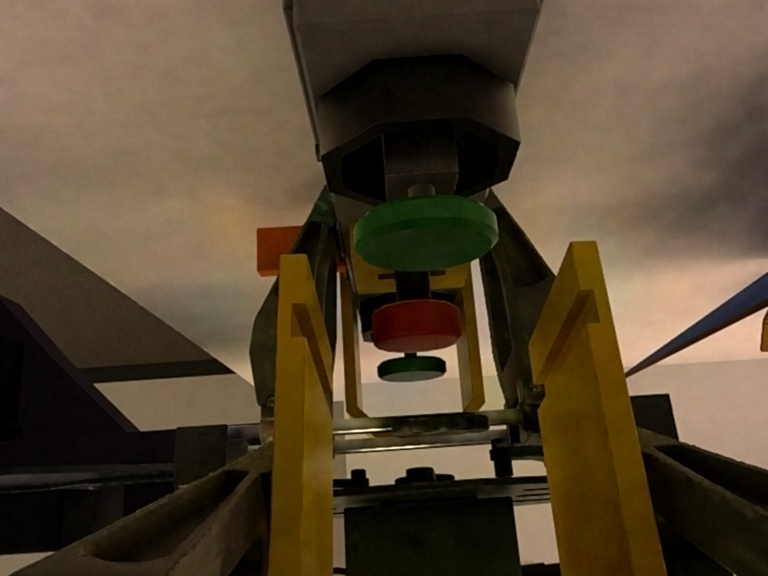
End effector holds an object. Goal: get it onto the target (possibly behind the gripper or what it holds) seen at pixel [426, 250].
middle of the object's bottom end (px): (433, 305)
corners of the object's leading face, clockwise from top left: (279, 254), (596, 239), (547, 344), (312, 355)
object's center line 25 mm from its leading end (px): (442, 417)
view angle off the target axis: 71 deg
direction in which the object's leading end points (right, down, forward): [-0.04, -0.89, 0.46]
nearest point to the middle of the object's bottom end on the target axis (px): (431, 305)
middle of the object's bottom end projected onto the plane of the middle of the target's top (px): (428, 251)
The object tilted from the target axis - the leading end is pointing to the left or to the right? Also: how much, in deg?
1 deg right
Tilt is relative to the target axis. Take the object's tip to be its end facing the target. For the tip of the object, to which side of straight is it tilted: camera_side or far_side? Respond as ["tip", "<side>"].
["tip", "far_side"]
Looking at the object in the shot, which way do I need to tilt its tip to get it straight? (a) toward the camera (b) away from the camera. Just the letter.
a
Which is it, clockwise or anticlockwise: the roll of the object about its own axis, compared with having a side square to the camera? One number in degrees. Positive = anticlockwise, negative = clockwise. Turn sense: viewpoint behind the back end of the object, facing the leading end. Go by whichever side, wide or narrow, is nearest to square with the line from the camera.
-4
